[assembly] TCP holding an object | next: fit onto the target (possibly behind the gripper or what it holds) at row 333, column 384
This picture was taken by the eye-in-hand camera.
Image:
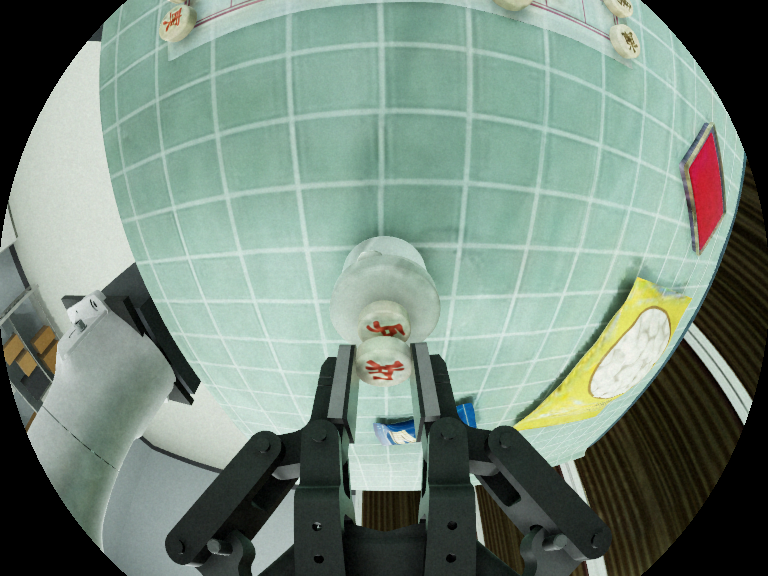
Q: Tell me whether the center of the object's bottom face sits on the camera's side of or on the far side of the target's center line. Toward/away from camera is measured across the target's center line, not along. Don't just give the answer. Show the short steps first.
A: Leading end at (383, 354), target at (384, 333)
Gap along the axis ≈ 9.0 mm
Pushed straight on, it lands at (383, 340)
Its miss has a component of 6.9 px away from the camera
Scale that way ≈ 1.55 px/mm
Offset = 6.9 / 1.55 = 4.5 mm
=> Far side
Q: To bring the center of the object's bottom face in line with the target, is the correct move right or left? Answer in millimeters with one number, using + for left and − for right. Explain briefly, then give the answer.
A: Leading end at (383, 354), target at (384, 333)
Gap along the axis ≈ 9.0 mm
Pushed straight on, it lands at (383, 340)
Its miss has a component of 0.9 px left
Scale that way ≈ 2.14 px/mm
Offset = 0.9 / 2.14 = 0.4 mm
=> -0.4
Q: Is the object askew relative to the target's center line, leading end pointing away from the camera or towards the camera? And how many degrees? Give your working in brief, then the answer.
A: If it were straight, the object would be seen about 47° from end-on
It's seen about 48° from end-on
Its back end leans 48 - 47 = 1° away from the camera, so its leading end points towards the camera
=> Towards, 1°
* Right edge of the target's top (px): (411, 332)
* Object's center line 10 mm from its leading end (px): (383, 371)
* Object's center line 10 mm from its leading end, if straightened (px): (383, 371)
